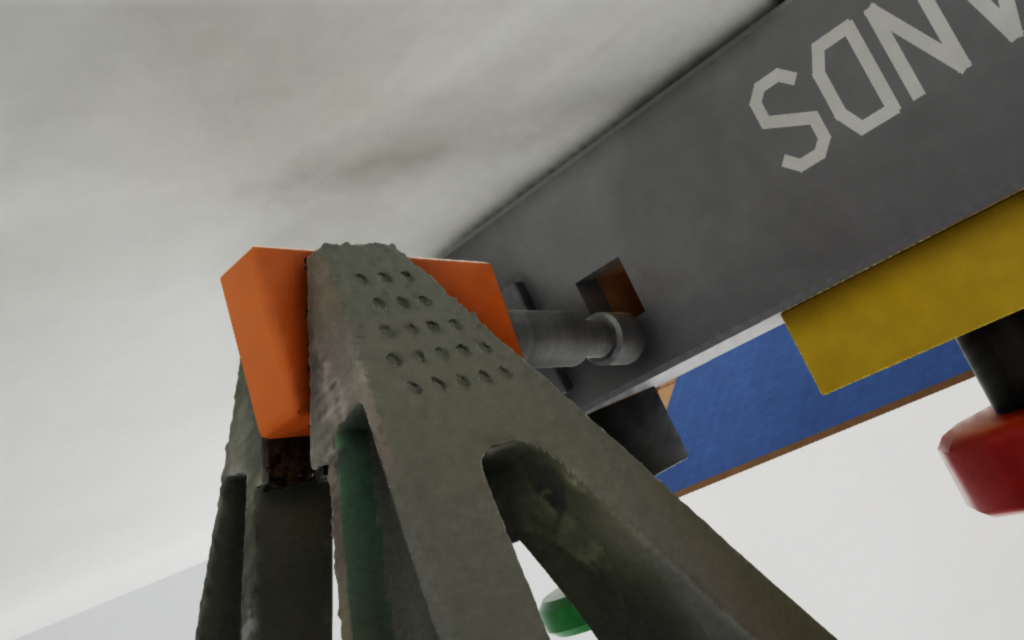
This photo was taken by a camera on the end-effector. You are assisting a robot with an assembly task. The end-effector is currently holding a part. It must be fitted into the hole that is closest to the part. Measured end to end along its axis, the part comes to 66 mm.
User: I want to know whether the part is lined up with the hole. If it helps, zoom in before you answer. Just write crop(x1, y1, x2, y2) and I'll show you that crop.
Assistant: crop(500, 180, 820, 500)
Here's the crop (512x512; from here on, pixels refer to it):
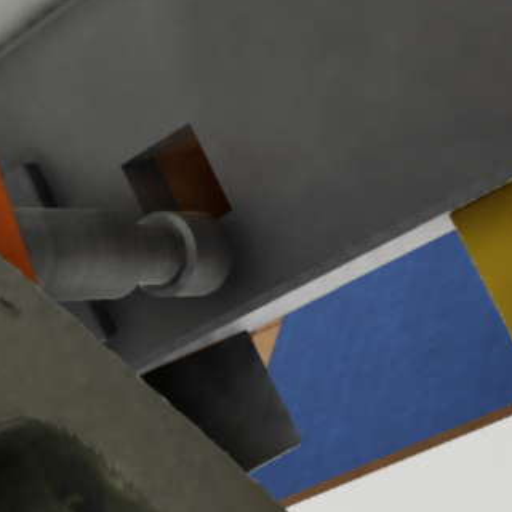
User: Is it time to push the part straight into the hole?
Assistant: Not yet. Tilt the part's rear end 10° down in the image, pivoting on its leading end. Move the part 6.9 mm up in the image and 1.4 mm away from the camera. Then guide it straight in.
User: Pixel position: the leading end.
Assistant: [201, 253]
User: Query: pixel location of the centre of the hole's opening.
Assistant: [175, 187]
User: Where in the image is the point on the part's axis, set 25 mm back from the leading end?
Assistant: [24, 255]
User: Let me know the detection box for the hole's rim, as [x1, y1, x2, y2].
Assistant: [121, 121, 233, 250]
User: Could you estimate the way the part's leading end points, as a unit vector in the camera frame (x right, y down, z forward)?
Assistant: [0.68, 0.01, 0.73]
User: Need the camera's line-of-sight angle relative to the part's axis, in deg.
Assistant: 36°
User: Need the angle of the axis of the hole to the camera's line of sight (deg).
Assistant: 35°
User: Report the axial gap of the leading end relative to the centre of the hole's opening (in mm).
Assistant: 1.0 mm
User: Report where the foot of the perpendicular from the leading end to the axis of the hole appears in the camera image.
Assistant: [169, 188]
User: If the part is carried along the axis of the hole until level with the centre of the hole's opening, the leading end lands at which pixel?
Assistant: [207, 251]
